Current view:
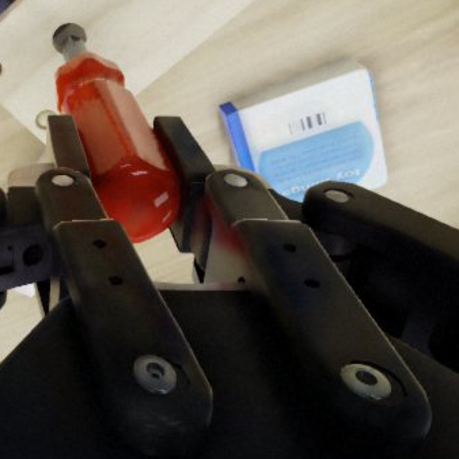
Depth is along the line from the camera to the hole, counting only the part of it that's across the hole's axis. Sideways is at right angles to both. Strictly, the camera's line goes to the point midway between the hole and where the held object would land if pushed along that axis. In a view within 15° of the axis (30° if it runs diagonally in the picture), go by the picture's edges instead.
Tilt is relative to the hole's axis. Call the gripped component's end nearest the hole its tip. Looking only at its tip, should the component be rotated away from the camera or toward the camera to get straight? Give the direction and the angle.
Toward the camera, 3°
